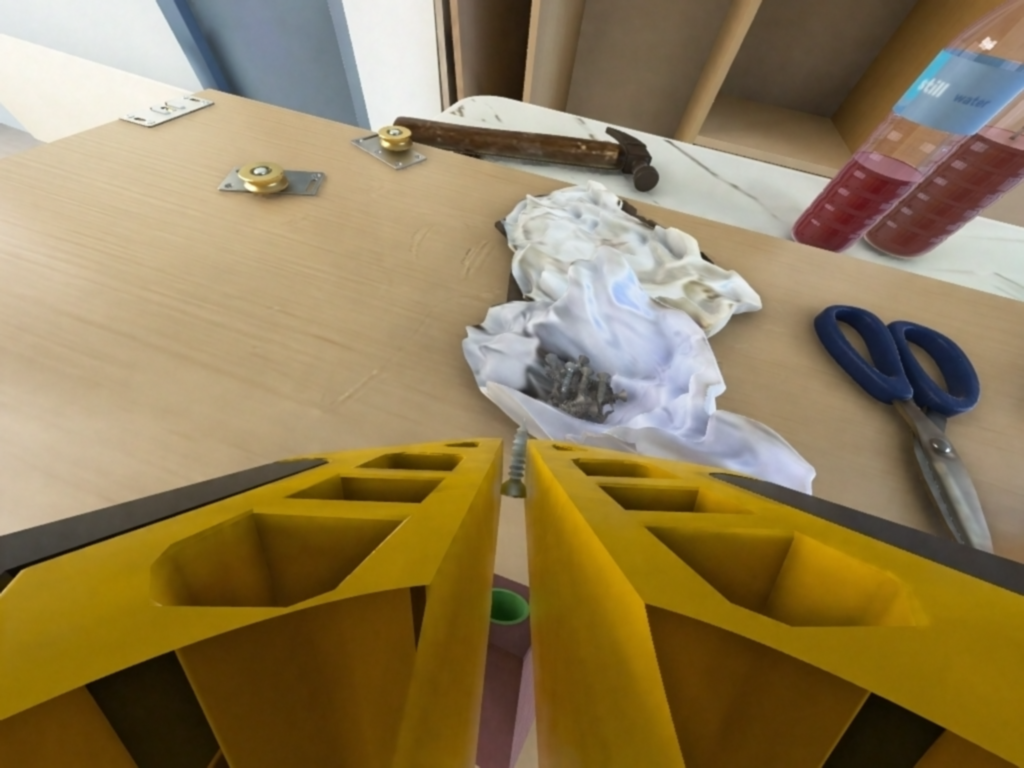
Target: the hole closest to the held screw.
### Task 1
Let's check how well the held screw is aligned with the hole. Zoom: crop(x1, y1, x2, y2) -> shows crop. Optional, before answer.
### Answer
crop(240, 378, 630, 768)
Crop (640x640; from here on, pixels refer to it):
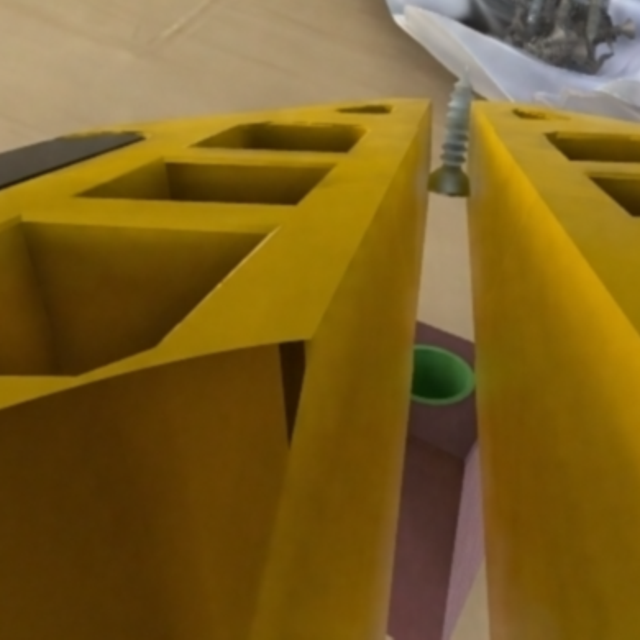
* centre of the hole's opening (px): [428, 372]
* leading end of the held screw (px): [447, 193]
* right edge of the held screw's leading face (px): [475, 198]
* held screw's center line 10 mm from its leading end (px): [459, 115]
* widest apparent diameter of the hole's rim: 81 px
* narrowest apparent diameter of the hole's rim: 48 px
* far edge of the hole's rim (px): [431, 349]
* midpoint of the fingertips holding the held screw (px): [450, 143]
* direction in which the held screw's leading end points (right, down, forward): [-0.15, 0.99, -0.08]
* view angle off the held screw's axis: 75 degrees
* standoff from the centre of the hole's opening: 24.9 mm
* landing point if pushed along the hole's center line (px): [418, 394]
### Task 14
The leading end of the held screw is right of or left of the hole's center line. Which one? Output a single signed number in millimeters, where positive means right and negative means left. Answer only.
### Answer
-0.8
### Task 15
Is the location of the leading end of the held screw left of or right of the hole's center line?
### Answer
left
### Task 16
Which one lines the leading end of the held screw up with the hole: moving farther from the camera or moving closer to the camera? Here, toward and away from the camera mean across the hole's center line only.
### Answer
farther
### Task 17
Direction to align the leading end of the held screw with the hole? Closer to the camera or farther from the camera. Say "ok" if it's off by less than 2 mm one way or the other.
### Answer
farther
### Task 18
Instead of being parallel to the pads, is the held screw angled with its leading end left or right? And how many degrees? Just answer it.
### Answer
7 degrees left
